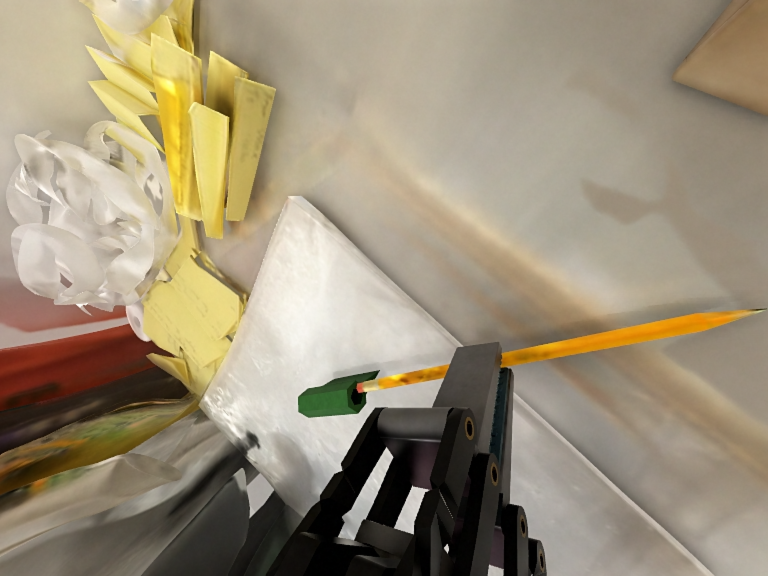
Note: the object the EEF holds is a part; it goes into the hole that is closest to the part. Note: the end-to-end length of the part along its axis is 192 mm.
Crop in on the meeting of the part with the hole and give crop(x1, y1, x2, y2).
crop(310, 340, 410, 440)
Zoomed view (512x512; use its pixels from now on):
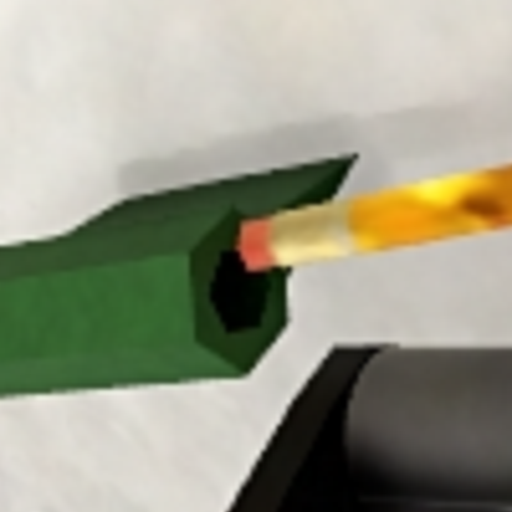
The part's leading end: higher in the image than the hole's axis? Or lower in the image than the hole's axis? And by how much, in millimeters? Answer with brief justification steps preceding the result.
Leading end at [247, 246], hole at [240, 289]
Gap along the axis ≈ 2.1 mm
Pushed straight in, it lands at [236, 248]
Its miss has a component of 41.1 px toward the top of the picture
Scale that way ≈ 7.91 px/mm
Offset = 41.1 / 7.91 = 5.2 mm
Answer: 5.2 mm higher
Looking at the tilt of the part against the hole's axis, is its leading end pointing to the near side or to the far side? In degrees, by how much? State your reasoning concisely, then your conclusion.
If it were straight, the part would be seen about 47° from end-on
It's seen about 53° from end-on
Its rear end leans 53 - 47 = 6° to the far side, so its leading end points to the near side
Answer: 6 degrees to the near side
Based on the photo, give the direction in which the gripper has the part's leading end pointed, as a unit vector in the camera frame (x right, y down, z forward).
[-0.83, 0.32, 0.45]
